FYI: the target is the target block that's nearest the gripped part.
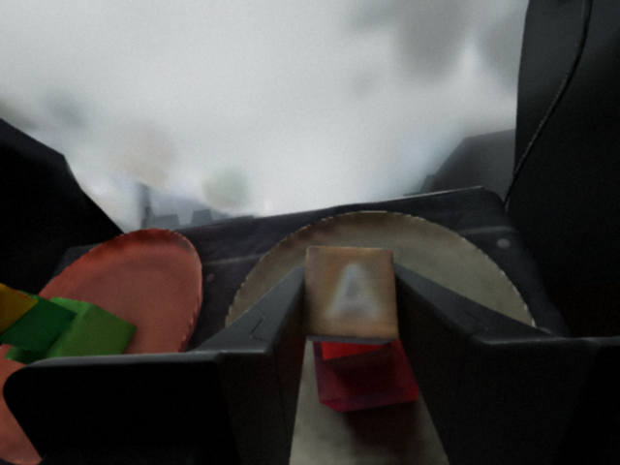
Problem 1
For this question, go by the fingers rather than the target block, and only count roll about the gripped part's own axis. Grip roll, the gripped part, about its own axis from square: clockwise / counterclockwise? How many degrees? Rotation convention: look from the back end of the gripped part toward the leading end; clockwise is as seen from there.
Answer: 5° clockwise
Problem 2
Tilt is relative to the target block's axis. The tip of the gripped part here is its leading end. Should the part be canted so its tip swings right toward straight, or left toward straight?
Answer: Right
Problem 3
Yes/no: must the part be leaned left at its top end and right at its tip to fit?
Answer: yes
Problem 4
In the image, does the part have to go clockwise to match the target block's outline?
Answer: No.
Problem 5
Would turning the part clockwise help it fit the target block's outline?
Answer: No.
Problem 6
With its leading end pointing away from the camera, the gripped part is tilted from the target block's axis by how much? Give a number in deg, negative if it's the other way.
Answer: 16
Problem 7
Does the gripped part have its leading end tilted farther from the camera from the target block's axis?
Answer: Yes
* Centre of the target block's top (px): (350, 320)
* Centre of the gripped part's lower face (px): (344, 305)
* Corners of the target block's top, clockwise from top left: (314, 297), (374, 284), (392, 347), (322, 360)
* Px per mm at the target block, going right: 2.2
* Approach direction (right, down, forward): [0.25, 0.60, 0.76]
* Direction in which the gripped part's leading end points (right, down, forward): [0.06, 0.42, 0.91]
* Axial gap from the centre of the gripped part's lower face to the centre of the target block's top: 16.9 mm
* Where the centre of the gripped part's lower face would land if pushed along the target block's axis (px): (350, 320)
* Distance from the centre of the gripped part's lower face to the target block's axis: 0.1 mm
